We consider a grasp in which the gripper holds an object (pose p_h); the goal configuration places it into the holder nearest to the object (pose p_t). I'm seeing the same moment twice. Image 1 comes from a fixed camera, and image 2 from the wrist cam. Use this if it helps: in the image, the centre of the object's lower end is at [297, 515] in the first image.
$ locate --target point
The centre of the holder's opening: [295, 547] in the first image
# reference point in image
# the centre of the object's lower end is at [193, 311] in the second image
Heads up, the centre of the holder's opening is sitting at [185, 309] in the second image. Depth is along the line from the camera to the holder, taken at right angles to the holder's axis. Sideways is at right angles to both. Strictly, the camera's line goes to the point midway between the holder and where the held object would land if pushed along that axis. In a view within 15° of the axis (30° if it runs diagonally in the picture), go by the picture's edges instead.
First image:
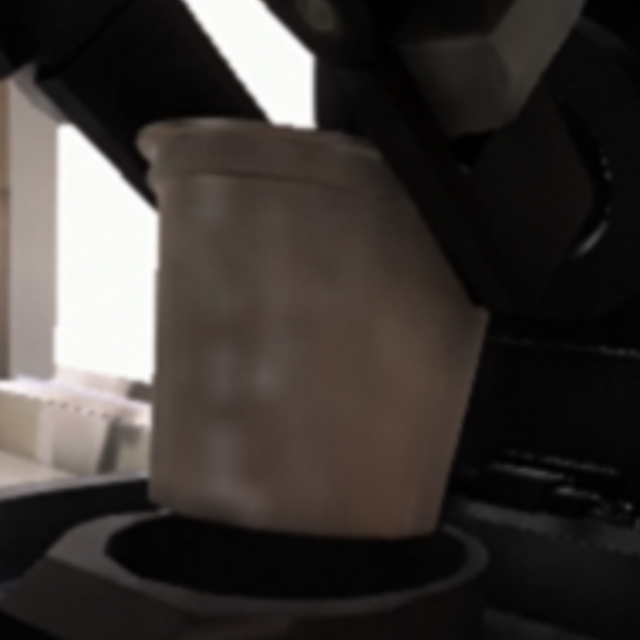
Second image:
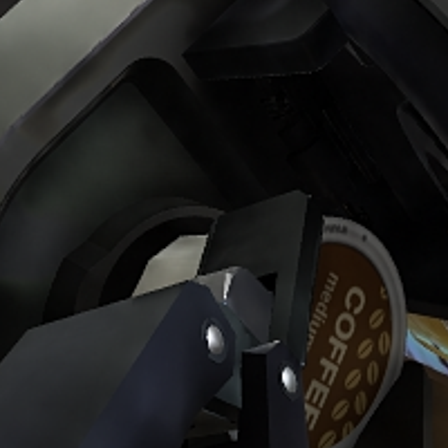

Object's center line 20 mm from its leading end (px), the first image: [318, 365]
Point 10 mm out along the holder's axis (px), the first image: [298, 472]
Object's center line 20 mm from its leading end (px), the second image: [245, 326]
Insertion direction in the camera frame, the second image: [-0.56, -0.22, 0.80]
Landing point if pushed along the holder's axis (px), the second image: [185, 306]
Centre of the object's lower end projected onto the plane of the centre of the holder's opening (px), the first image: [295, 546]
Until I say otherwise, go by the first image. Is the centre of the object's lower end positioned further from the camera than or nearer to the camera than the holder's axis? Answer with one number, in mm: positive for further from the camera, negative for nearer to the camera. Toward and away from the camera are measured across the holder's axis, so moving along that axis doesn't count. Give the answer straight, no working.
+0.6
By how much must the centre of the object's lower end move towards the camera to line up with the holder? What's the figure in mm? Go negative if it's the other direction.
+0.6
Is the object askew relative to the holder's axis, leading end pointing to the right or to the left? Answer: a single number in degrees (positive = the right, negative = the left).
-5.6
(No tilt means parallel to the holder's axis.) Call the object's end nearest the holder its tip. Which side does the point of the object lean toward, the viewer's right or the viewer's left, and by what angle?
The viewer's left, 5.6°
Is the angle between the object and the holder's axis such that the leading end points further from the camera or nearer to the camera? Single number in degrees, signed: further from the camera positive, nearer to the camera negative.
-6.2
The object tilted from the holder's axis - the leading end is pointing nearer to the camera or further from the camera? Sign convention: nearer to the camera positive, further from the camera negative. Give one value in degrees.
+6.2
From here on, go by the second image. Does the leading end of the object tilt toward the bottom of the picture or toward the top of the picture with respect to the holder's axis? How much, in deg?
Down, 8.2°
